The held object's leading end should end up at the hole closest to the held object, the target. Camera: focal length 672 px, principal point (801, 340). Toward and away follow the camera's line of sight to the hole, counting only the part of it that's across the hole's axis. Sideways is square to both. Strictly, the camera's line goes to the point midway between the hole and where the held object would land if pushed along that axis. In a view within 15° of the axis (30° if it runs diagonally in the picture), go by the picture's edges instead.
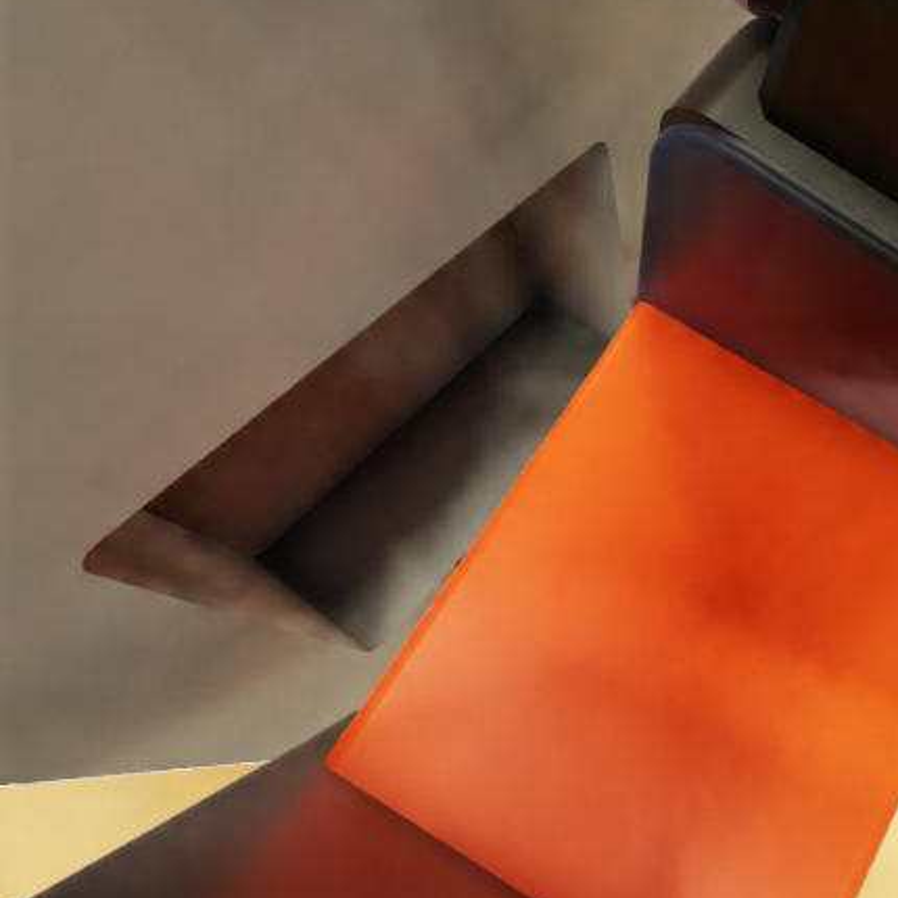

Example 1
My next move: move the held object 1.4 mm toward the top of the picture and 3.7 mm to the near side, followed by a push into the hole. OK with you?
No. Swing the held object's back end 4° toward the bottom of the picture and 3° to the near side, pivoting on its leading end. Roll it 15° clockwise, as seen from its back end. Then make that move, and push it straight in.
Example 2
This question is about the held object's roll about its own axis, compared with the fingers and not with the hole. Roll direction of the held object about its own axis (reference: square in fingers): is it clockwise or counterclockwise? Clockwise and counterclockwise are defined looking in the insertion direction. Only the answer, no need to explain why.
Counterclockwise
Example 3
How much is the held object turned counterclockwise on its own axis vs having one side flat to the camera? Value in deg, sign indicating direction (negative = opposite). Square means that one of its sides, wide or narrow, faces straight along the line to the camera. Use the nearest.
+7
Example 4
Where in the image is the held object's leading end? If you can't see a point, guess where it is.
(570, 511)
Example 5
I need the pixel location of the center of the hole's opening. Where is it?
(479, 422)
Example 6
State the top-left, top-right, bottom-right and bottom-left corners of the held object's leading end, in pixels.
(654, 270), (698, 379), (515, 669), (287, 804)
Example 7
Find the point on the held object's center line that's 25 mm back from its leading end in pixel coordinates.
(840, 676)
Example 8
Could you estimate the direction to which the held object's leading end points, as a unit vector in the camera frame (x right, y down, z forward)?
[-0.87, -0.49, 0.08]
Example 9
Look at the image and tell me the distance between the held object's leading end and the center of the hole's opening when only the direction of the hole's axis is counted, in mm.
9.3 mm
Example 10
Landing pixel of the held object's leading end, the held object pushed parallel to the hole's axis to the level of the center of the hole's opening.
(482, 448)
